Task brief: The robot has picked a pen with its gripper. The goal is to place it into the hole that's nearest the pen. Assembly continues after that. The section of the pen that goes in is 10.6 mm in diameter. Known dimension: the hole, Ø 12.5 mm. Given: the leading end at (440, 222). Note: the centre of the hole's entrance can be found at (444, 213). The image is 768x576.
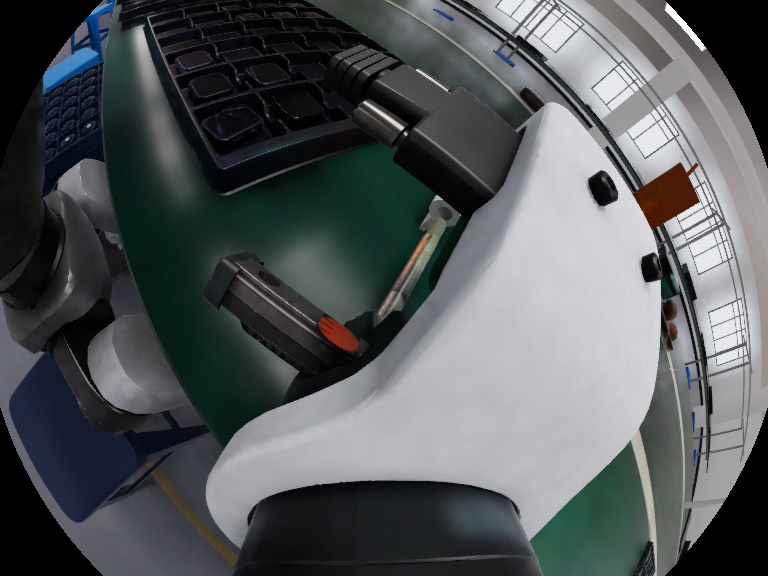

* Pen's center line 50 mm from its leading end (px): (409, 276)
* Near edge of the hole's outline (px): (447, 207)
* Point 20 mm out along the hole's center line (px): (435, 229)
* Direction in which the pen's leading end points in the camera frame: [0.48, -0.77, 0.43]
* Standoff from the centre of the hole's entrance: 18.4 mm
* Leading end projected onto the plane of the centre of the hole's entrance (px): (448, 207)
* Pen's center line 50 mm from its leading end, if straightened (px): (411, 273)

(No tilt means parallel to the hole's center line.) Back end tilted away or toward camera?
away

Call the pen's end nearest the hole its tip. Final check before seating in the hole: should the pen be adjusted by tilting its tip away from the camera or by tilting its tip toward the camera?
It should be adjusted by tilting its tip 5° away from the camera.

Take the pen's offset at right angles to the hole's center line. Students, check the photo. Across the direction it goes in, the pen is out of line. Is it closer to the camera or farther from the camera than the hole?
Closer

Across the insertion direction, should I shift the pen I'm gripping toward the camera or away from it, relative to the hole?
I should shift it away from the camera.

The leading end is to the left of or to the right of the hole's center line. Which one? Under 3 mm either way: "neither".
neither

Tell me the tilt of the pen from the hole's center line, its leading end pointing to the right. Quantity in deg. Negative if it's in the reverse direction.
1
